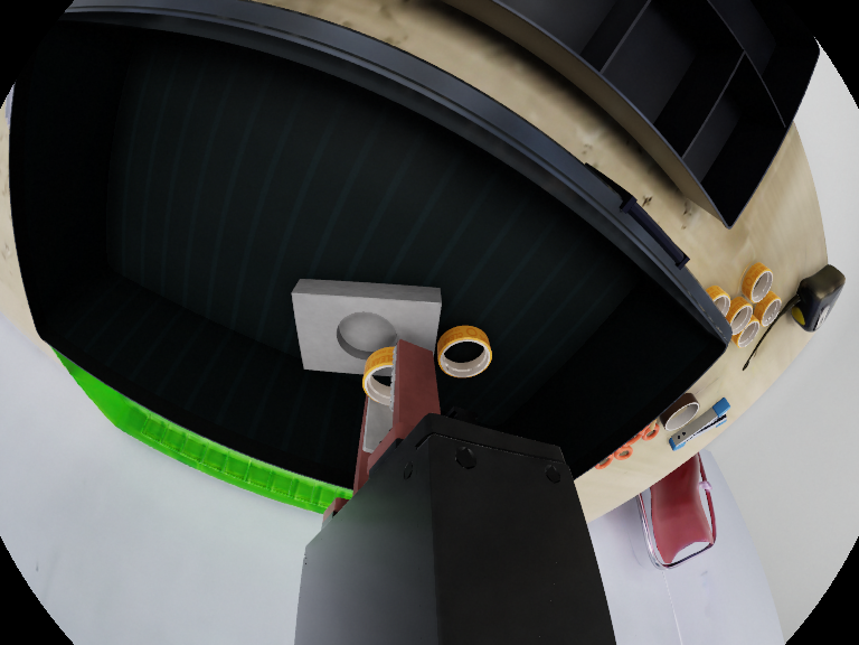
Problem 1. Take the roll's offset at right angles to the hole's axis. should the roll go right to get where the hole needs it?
no
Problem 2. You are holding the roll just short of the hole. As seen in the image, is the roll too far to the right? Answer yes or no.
Yes
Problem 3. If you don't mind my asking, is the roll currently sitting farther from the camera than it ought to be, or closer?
farther
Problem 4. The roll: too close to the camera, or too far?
Too far
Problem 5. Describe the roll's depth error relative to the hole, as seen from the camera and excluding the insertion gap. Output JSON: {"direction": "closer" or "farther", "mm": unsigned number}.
{"direction": "farther", "mm": 6.9}
